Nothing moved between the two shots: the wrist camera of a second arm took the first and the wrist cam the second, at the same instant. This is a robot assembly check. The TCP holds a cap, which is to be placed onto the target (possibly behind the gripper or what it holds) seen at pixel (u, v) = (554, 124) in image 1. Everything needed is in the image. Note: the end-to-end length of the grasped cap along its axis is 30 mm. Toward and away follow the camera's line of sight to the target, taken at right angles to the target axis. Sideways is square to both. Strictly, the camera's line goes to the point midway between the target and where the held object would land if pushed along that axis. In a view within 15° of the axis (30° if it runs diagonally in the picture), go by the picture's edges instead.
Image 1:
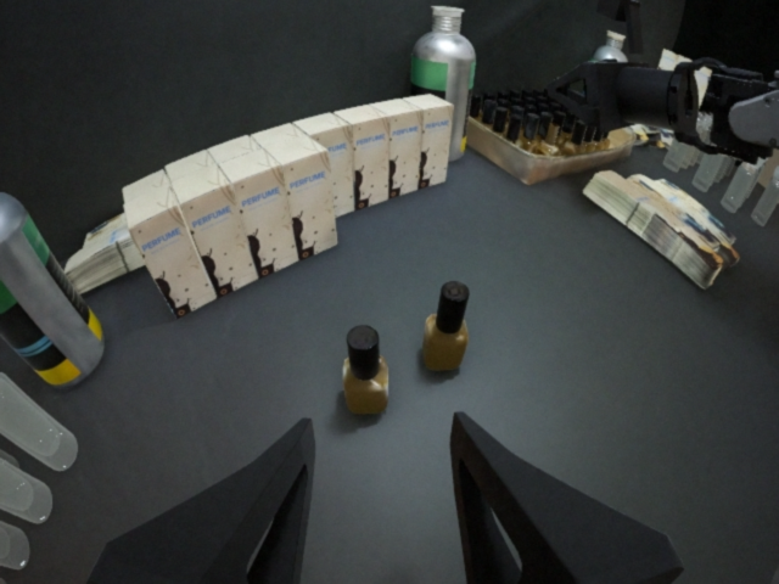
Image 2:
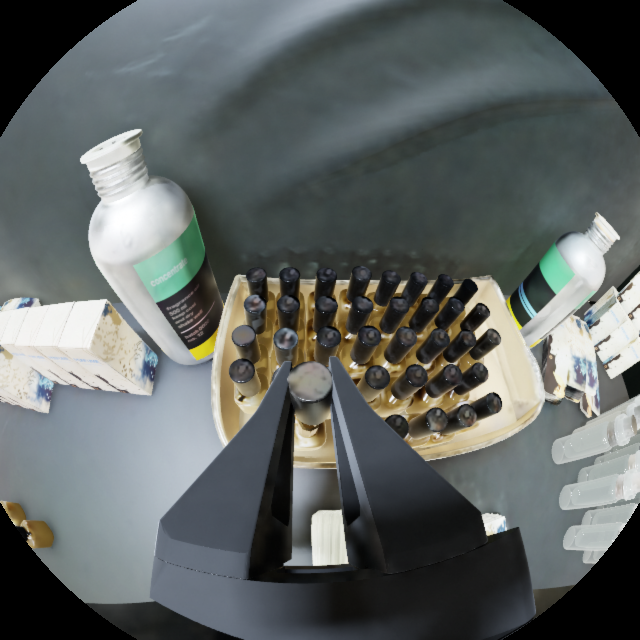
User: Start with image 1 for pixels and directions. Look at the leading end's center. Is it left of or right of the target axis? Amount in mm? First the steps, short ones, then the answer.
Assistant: Leading end at (559,102), target at (554,124)
Gap along the axis ≈ 29.4 mm
Pushed straight on, it lands at (554,124)
Its miss has a component of 0.0 px left
Scale that way ≈ 0.84 px/mm
Offset = 0.0 / 0.84 = 0.0 mm
So: 0.0 mm
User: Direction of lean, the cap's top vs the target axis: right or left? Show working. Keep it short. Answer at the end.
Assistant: Leading end at (559,102)
10 mm back along its center line: (560,94)
If it were straight, that would be at (561,94)
The difference has a component of 1.0 px left
At about 0.87 px/mm, that's 1.0 / 0.87 = 1.1 mm
Its top leans asin(1.1 / 10) = 6° that way, so its leading end points right
So: left
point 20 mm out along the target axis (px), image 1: (558,109)
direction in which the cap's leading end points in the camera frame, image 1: [0.10, 0.70, 0.71]
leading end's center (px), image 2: (312,408)
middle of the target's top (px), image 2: (309,421)
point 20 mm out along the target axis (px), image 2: (311,413)
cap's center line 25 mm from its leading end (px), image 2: (310,385)
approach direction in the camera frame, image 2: [-0.08, 0.55, 0.83]
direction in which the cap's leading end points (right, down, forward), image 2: [0.00, 0.62, 0.78]
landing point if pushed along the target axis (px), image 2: (309,420)
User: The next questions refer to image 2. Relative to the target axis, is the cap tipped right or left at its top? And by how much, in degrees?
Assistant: left, 5 degrees
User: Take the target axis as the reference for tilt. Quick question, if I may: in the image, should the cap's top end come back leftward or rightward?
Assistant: It should come back 5° rightward.
